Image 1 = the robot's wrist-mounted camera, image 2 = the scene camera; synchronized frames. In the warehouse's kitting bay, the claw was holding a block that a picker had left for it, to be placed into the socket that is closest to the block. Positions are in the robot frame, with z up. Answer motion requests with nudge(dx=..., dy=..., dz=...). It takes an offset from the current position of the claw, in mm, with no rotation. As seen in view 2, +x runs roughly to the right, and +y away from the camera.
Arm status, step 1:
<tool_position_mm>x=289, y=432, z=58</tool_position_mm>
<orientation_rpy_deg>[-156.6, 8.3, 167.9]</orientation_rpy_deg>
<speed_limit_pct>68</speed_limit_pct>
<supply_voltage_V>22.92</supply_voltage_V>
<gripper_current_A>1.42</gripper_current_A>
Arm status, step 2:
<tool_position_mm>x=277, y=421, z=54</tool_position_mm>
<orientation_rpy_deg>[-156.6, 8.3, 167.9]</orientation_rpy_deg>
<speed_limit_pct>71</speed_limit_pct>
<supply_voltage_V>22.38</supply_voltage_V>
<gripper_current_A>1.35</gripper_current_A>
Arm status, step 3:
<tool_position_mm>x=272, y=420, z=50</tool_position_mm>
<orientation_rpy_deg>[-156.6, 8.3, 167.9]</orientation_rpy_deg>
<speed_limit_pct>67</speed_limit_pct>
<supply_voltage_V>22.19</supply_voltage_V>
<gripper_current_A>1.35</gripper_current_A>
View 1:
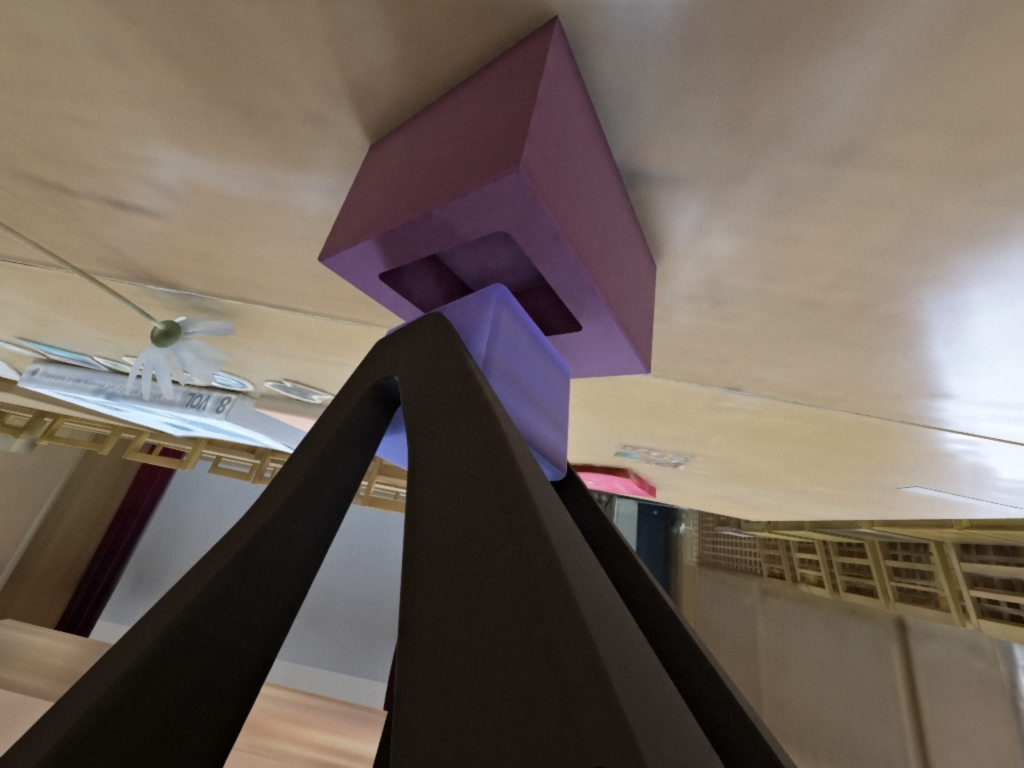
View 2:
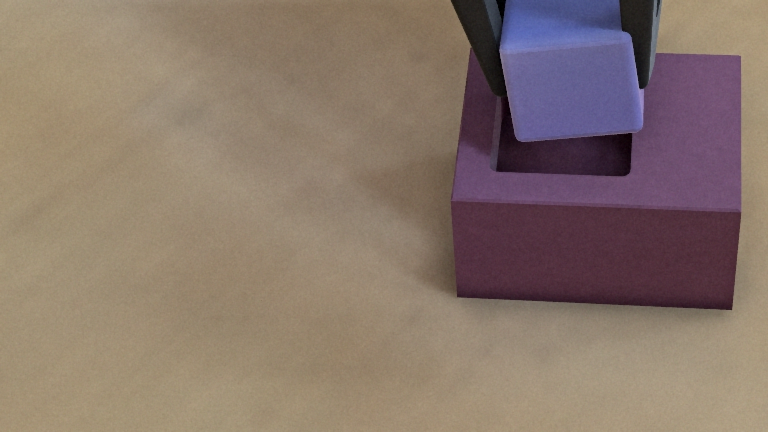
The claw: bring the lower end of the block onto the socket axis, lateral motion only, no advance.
nudge(dx=-4, dy=2, dz=0)
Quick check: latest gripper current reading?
1.35 A
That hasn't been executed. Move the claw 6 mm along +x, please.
nudge(dx=6, dy=0, dz=0)
